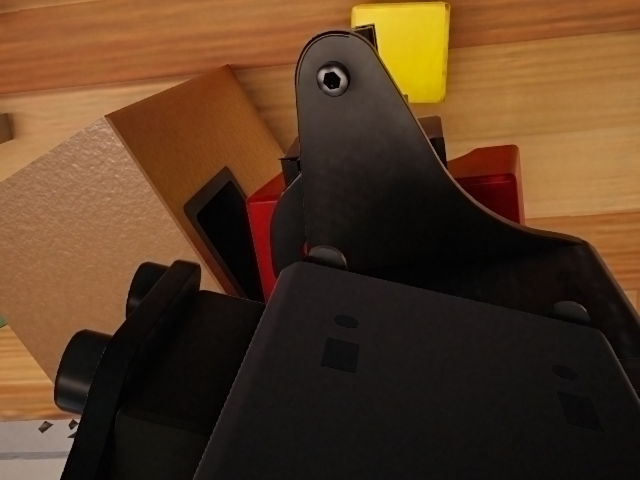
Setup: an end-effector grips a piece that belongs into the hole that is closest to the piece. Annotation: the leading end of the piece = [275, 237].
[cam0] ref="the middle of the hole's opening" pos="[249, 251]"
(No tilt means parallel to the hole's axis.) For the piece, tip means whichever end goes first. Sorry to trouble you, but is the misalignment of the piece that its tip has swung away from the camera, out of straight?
Yes

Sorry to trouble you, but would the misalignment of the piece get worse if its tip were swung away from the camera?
Yes

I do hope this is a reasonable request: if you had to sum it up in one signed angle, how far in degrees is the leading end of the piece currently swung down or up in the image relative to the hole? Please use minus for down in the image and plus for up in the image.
+22.7°

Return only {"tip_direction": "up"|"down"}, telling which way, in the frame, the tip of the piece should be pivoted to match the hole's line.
{"tip_direction": "down"}

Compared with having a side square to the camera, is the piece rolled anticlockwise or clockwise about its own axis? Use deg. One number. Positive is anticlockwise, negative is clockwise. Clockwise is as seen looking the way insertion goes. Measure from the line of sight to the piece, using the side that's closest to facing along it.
18.4

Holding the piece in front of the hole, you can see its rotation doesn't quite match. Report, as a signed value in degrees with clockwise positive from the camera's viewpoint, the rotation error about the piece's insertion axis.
+2.3 degrees

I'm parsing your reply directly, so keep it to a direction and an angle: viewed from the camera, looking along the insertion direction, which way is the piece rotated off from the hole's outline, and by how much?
clockwise 2.3°

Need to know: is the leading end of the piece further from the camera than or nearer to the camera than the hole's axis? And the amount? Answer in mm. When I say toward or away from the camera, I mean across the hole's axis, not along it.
Nearer, 1 mm

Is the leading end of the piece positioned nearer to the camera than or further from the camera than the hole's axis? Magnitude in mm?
Nearer, 1 mm

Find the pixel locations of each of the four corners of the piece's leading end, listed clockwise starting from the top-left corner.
[242, 198], [284, 166], [302, 269], [266, 315]

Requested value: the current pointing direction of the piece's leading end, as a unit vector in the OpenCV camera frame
[-0.95, 0.06, 0.31]

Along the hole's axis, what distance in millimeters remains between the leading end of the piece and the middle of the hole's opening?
8 mm

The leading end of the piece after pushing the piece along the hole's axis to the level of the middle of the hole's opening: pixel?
[249, 251]

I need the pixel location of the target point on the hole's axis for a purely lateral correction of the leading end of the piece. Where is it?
[276, 237]
